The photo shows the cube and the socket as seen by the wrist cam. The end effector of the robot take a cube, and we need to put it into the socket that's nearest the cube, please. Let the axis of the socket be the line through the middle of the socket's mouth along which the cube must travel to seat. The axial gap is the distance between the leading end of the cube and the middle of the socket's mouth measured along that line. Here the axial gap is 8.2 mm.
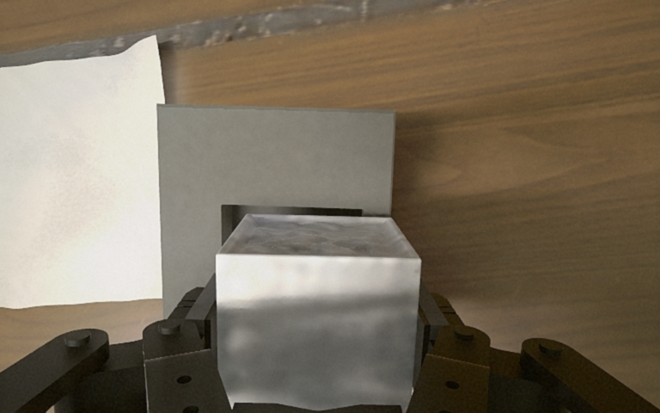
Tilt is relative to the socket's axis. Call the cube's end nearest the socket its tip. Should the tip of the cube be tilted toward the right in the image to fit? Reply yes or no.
yes

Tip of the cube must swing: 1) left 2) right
2

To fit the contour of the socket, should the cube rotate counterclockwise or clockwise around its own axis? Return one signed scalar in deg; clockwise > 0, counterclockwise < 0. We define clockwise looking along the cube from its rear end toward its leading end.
0
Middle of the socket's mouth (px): (291, 272)
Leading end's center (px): (317, 281)
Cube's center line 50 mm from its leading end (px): (316, 346)
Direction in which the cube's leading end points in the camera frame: [-0.02, -0.19, 0.98]
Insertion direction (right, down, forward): [0.03, -0.16, 0.99]
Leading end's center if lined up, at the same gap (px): (288, 279)
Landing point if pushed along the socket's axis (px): (318, 275)
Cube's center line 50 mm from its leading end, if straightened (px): (306, 340)
